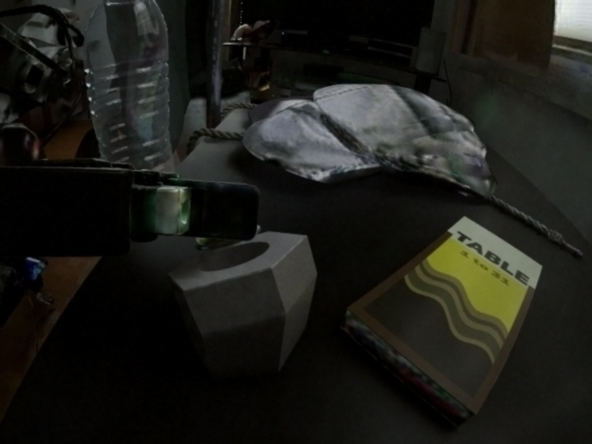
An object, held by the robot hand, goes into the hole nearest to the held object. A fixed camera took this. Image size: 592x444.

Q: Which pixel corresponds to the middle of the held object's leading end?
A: x=228, y=239
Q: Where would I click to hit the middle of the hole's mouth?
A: x=233, y=255
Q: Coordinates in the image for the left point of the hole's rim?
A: x=198, y=267
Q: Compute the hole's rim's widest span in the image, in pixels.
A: 75
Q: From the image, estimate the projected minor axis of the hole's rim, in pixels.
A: 19
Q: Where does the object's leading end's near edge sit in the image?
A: x=230, y=246
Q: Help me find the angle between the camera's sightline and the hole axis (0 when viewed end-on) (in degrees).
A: 75.4
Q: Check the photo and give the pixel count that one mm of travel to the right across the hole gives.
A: 2.1
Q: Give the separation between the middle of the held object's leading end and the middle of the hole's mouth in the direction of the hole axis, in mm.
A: 7.4
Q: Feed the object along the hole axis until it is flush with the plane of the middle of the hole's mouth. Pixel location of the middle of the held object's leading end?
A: x=233, y=254
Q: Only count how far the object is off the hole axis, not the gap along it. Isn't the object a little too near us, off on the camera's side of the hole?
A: No
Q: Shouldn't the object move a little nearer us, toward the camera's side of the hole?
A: Yes
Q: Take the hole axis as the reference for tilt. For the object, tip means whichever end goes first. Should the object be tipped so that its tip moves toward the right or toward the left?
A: Its tip should move toward the right.
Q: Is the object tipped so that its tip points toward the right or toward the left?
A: Its tip points toward the left.
